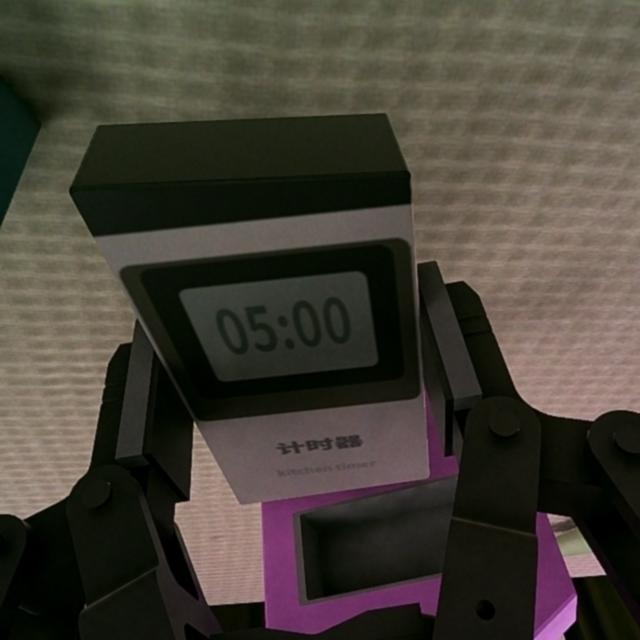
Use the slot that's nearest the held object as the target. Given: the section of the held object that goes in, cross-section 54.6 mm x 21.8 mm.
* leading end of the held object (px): (330, 459)
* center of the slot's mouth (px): (396, 534)
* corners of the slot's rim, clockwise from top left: (299, 514), (482, 471), (510, 558), (306, 601)
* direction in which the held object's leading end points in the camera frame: [0.13, 0.70, 0.70]
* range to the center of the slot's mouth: 18.1 cm
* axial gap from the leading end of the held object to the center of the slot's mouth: 19.0 mm
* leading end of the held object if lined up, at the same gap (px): (381, 511)
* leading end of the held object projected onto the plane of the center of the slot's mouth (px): (348, 484)
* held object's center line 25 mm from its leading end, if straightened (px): (302, 418)
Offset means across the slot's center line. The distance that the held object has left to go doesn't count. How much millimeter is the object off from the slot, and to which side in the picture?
14.1 mm to the left
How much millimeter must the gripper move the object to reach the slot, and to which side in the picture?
14.1 mm to the right
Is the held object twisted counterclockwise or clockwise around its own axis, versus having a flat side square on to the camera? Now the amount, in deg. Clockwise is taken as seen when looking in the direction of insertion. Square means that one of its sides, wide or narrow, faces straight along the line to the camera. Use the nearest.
5° clockwise
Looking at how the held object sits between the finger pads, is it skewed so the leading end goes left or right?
left
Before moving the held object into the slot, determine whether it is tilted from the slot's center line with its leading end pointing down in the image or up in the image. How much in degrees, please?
6° down
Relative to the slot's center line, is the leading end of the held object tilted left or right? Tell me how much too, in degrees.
11° left
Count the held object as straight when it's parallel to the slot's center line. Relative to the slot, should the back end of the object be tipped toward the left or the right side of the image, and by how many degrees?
Toward the left side, 11 degrees
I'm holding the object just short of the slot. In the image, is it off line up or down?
up
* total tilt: 12°
